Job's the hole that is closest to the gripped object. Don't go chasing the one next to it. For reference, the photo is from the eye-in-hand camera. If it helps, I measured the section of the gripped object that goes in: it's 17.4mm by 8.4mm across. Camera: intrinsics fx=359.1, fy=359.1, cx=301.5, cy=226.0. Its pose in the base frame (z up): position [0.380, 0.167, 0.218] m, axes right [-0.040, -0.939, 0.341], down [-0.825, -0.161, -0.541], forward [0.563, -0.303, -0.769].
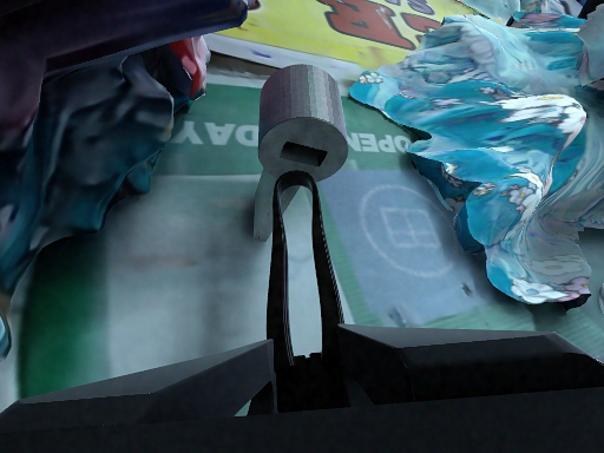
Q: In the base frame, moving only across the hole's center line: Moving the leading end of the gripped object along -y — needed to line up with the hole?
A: yes

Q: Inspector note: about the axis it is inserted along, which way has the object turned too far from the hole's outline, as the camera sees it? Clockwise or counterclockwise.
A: counterclockwise

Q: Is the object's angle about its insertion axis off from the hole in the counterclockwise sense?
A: Yes.

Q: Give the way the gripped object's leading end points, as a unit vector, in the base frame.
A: [1.00, 0.04, 0.03]

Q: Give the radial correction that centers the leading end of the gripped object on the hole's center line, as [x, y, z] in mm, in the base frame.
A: [0.0, -3.3, 2.6]

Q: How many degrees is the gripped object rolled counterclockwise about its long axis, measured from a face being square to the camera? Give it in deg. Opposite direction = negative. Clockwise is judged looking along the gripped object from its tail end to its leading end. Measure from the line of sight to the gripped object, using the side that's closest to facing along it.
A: 3

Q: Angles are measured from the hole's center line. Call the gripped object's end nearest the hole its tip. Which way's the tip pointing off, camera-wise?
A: Toward the camera.

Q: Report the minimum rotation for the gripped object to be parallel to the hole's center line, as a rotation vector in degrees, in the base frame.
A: [0, 2, -2]

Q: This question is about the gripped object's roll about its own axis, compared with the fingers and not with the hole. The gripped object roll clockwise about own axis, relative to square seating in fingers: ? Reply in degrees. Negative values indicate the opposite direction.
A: 0

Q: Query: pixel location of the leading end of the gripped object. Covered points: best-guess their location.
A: (294, 176)

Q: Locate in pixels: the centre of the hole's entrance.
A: (303, 154)

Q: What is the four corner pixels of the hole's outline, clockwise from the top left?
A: (285, 140), (328, 151), (319, 167), (278, 157)

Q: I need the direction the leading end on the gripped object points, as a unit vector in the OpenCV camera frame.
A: [-0.07, -0.85, 0.53]

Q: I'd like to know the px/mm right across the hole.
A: 2.4

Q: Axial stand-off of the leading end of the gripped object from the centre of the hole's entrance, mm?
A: 10.7 mm

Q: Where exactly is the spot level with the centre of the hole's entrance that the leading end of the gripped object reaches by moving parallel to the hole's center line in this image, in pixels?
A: (293, 157)

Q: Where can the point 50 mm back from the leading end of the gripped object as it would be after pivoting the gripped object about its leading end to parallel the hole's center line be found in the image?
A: (299, 292)
